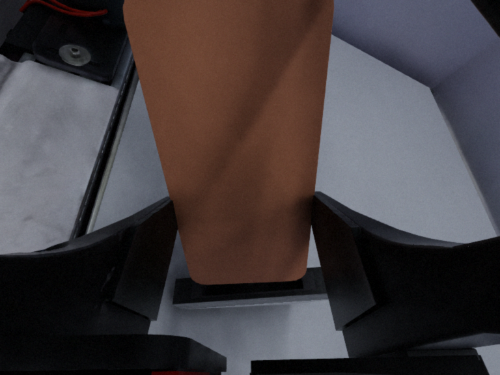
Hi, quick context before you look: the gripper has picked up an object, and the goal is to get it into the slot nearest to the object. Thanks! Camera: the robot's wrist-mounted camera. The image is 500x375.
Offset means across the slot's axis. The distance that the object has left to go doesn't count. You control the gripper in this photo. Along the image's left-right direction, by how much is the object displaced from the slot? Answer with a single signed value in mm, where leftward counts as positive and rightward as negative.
-2.2 mm
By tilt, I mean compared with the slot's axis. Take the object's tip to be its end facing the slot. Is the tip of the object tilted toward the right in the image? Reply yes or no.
no
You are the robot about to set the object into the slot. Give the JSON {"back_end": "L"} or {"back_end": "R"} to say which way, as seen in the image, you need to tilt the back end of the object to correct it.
{"back_end": "L"}
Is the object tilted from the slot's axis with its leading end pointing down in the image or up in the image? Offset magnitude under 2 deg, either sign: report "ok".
down
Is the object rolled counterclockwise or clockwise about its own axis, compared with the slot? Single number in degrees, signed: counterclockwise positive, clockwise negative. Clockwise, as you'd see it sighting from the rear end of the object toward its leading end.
+1.5
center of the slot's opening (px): (251, 285)
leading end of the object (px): (248, 277)
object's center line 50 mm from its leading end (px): (244, 221)
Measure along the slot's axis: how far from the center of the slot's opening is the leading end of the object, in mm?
Can't tell exactly at this size: about 6 to 28 mm. A closer look would settle it.
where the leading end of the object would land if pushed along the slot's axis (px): (254, 286)
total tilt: 24.0 deg
